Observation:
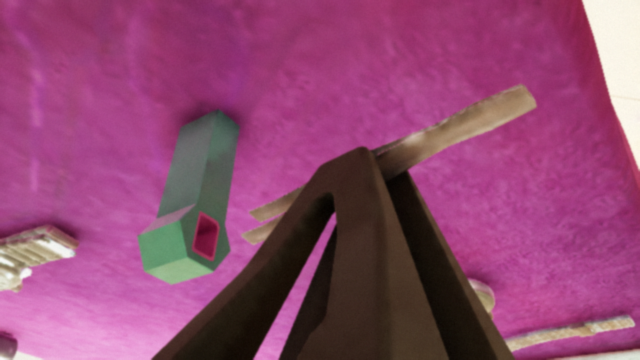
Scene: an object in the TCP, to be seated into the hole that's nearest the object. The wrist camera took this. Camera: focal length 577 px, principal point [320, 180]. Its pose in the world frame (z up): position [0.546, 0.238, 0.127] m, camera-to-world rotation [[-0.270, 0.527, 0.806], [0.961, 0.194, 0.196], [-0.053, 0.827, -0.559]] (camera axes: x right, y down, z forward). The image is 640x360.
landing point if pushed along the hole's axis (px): [201, 244]
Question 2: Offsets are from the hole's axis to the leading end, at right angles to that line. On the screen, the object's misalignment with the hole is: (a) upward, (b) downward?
(b) downward
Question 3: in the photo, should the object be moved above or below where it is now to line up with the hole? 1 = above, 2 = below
1
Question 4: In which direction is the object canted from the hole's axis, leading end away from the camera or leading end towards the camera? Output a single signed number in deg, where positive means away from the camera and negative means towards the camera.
1
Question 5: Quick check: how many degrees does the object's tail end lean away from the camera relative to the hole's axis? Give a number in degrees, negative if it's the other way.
-1
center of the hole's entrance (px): [206, 236]
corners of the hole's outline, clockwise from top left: [200, 214], [218, 225], [212, 258], [193, 248]
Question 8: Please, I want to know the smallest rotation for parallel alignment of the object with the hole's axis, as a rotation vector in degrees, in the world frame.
[2, 3, -5]
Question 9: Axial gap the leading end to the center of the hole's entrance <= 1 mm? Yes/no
no
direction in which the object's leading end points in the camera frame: [-0.76, 0.39, 0.52]
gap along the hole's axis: 19.1 mm
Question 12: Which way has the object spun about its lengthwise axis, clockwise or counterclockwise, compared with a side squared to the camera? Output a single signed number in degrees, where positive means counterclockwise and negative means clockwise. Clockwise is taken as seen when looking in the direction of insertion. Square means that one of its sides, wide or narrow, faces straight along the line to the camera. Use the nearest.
36
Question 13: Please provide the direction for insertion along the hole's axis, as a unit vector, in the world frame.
[0.78, -0.62, 0.00]
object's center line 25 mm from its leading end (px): [318, 194]
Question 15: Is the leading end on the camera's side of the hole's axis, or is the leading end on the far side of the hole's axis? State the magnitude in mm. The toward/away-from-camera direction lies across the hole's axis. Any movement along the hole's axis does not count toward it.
3.1 mm to the camera's side
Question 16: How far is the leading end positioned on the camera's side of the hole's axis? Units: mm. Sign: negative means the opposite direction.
3.1
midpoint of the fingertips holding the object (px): [363, 167]
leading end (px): [250, 228]
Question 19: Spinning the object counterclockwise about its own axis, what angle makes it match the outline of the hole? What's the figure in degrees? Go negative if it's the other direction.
11
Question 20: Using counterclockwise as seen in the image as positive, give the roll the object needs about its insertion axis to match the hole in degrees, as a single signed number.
11
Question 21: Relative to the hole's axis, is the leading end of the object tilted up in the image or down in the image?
down
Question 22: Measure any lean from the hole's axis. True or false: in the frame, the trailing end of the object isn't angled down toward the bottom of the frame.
True
